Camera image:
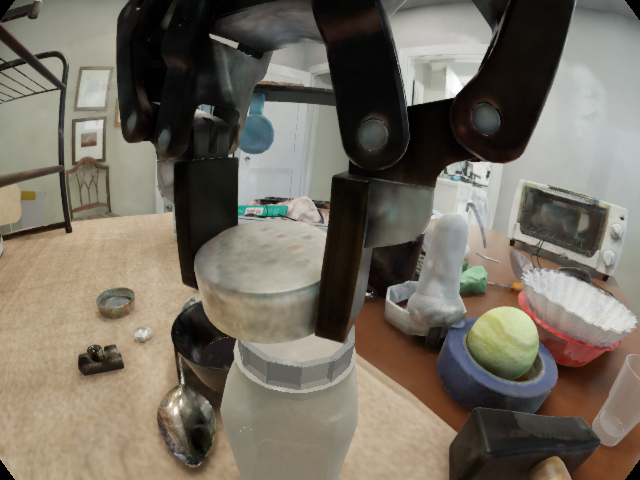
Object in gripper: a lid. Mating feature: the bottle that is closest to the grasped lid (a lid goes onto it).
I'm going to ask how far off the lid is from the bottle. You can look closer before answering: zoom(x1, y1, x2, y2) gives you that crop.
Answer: zoom(170, 160, 420, 410)
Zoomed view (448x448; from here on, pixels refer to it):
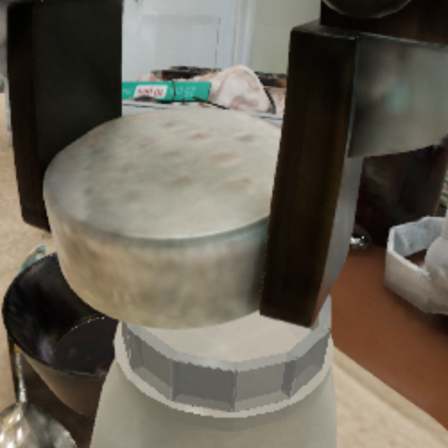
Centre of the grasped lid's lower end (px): x=183, y=241
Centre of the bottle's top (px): x=226, y=297
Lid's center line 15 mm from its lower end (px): x=178, y=161
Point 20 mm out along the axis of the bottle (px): x=234, y=185
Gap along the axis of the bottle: 7.9 mm
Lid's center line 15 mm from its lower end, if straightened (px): x=186, y=155
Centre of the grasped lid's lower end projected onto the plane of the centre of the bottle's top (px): x=182, y=281
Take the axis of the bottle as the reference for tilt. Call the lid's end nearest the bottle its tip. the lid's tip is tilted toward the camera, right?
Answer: no
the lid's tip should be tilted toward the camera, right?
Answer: yes
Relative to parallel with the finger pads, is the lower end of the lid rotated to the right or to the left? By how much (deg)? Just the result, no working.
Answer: 0°
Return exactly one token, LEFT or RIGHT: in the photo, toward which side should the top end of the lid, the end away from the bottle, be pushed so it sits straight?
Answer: RIGHT
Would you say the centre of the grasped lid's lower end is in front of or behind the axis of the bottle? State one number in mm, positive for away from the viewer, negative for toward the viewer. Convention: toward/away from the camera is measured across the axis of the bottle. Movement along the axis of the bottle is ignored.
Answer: 4.0
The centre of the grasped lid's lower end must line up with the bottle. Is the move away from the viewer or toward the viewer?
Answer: Toward
